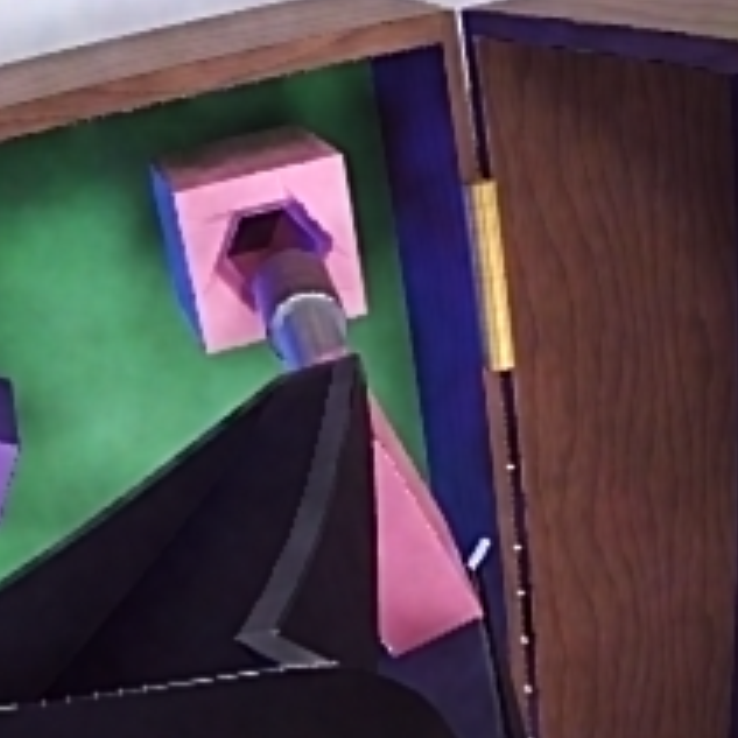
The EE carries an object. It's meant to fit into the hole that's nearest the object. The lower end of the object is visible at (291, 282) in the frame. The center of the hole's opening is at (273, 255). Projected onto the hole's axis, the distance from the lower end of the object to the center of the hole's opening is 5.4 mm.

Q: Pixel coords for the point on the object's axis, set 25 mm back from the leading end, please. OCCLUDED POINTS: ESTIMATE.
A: (323, 373)
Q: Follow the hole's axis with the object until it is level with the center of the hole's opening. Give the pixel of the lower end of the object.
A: (282, 272)
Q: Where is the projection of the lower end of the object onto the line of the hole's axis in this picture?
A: (282, 265)
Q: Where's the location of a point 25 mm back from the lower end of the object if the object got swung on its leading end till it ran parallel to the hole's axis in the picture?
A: (340, 341)
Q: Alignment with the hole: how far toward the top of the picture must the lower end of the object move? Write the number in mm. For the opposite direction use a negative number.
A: 3
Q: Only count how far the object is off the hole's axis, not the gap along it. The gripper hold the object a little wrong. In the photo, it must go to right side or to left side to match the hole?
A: Left side
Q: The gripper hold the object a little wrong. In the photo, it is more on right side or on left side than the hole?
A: Right side
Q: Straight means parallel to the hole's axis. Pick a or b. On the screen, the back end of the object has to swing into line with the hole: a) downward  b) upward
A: b
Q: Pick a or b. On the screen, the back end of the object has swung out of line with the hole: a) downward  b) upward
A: a
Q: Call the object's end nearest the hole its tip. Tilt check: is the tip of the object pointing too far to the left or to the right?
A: right
